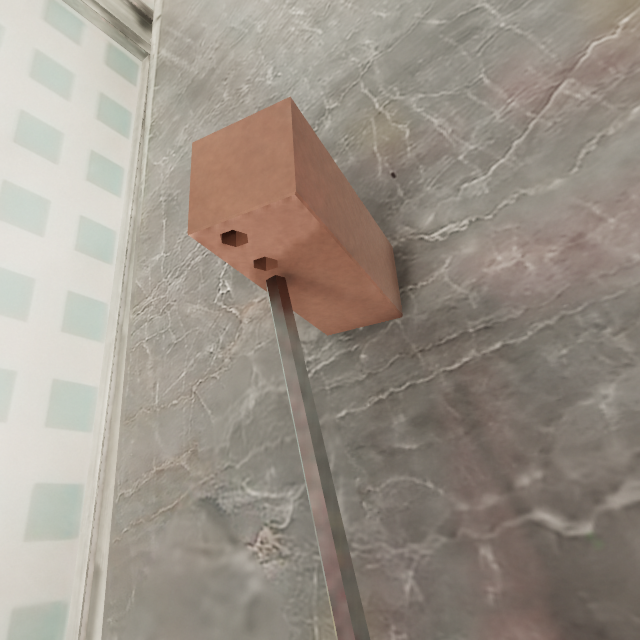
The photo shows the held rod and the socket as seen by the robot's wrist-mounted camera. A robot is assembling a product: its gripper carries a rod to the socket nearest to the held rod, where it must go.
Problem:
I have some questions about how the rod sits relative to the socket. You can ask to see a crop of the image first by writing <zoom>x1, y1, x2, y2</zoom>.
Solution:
<zoom>180, 250, 340, 410</zoom>
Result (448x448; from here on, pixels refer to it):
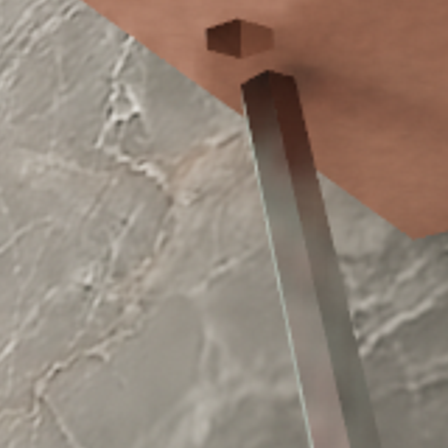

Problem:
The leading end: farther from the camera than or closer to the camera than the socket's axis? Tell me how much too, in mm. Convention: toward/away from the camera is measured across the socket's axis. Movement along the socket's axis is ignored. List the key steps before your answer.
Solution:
Leading end at x=268, y=91, socket at x=239, y=39
Gap along the axis ≈ 3.0 mm
Pushed straight in, it lands at x=267, y=59
Its miss has a component of 21.3 px farther from the camera
Scale that way ≈ 6.08 px/mm
Offset = 21.3 / 6.08 = 3.5 mm
Answer: Farther, 3.5 mm

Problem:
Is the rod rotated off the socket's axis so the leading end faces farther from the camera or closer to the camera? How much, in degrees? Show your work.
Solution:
If it were straight, the rod would be seen about 61° from end-on
It's seen about 47° from end-on
Its tail end leans 61 - 47 = 14° closer to the camera, so its leading end points farther from the camera
Answer: Farther, 14 deg

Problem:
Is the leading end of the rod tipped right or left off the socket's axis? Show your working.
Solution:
Leading end at x=268, y=91
20 mm back along its center line: x=310, y=283
If it were straight, that would be at x=276, y=317
The difference has a component of 33.8 px right
At about 13.15 px/mm, that's 33.8 / 13.15 = 2.6 mm
Its tail end leans asin(2.6 / 20) = 7° that way, so its leading end points left
Answer: Left

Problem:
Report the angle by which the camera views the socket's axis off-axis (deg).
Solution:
59 deg

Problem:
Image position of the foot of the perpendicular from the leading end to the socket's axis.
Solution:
x=240, y=71
